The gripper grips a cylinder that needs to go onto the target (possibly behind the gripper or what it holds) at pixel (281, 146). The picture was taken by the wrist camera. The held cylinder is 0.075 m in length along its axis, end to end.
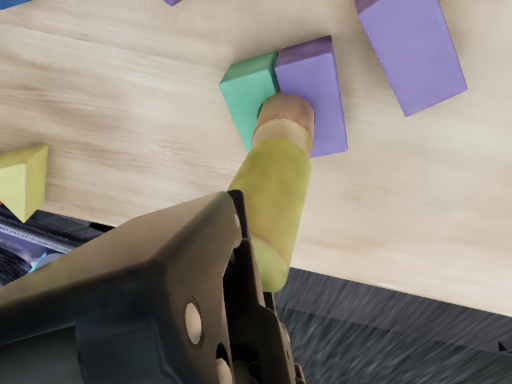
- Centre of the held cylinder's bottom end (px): (278, 167)
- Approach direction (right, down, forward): [0.16, -0.65, 0.74]
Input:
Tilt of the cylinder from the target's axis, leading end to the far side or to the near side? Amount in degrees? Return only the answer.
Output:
Far side, 4 degrees
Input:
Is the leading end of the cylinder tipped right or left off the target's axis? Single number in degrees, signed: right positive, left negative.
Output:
7
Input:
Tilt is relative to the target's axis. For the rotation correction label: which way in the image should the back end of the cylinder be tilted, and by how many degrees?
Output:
Right, 7°
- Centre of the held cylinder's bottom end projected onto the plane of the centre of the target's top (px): (282, 144)
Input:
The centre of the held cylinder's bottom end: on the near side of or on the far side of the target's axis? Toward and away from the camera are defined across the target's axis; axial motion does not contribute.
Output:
Near side
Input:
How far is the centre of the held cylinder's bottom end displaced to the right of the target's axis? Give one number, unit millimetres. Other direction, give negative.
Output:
1
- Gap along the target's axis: 25 mm
